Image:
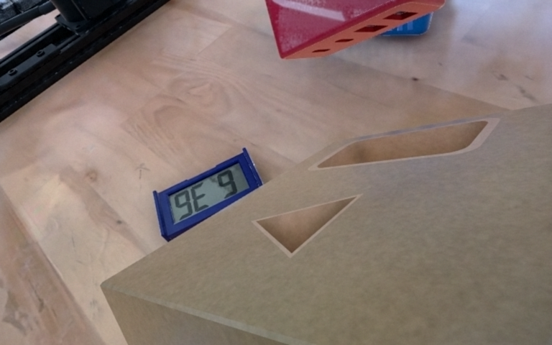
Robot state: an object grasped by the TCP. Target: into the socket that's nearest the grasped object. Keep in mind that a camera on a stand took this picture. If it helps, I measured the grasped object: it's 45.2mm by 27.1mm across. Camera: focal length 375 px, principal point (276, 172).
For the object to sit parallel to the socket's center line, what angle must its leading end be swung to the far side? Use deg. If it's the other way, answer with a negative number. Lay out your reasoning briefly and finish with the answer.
If it were straight, the object would be seen about 93° from end-on
It's seen about 100° from end-on
Its tail end leans 100 - 93 = 7° to the far side, so its leading end points to the near side
Answer: +7

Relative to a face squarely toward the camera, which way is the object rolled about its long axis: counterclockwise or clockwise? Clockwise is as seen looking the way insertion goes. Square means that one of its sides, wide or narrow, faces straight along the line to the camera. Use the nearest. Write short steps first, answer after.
Across its leading end, its midline runs from (301, 59) to (432, 2)
Square to the camera, that would run from (286, 58) to (437, 8)
So it's rolled about 29° clockwise
Answer: Clockwise

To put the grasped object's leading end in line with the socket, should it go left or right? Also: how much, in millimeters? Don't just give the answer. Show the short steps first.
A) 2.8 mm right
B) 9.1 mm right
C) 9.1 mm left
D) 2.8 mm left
Leading end at (357, 35), socket at (396, 145)
Gap along the axis ≈ 35.0 mm
Pushed straight in, it lands at (387, 145)
Its miss has a component of 9.4 px left
Scale that way ≈ 3.35 px/mm
Offset = 9.4 / 3.35 = 2.8 mm
Answer: A

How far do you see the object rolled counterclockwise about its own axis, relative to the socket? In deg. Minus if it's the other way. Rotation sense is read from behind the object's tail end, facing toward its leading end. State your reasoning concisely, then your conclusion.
Across its leading end, its midline runs from (301, 59) to (432, 2)
Matched to the socket, that would run from (300, 59) to (433, 2)
So it's rolled about 1° clockwise
Answer: -1

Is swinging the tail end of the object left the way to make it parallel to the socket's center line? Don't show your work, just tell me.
Yes

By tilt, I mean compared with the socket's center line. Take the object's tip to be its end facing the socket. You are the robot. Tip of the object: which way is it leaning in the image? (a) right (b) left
b
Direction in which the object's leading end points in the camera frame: [0.26, 0.96, 0.10]
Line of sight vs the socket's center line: 77 degrees
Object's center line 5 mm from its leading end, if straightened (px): (353, 18)
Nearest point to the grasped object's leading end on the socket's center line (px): (366, 30)
